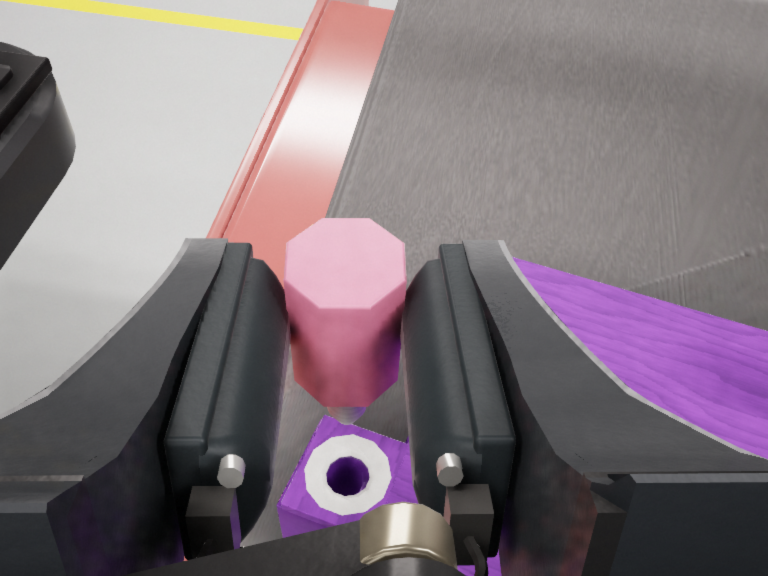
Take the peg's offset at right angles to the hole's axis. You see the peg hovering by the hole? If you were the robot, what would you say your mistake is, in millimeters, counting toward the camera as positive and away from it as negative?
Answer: -4 mm
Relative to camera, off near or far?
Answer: Far
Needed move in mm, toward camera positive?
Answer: 4 mm
